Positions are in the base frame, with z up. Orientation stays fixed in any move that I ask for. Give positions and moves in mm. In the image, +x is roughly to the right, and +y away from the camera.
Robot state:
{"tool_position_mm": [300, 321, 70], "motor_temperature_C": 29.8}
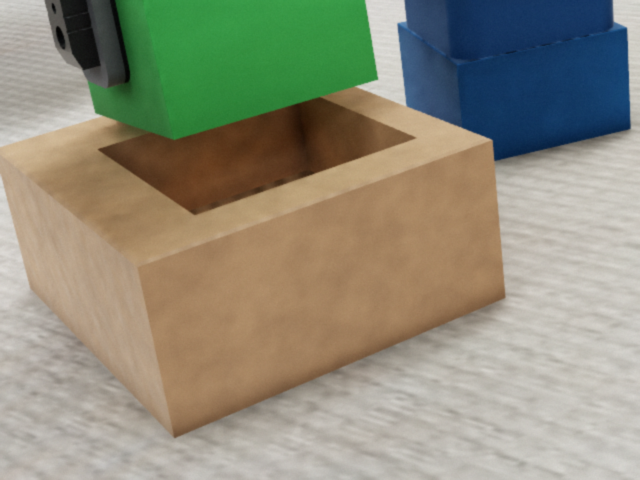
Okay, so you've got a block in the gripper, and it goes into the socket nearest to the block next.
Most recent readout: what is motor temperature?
29.8 C
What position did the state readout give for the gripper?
[300, 321, 70]
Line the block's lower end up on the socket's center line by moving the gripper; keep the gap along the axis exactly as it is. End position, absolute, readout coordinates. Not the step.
[306, 302, 70]
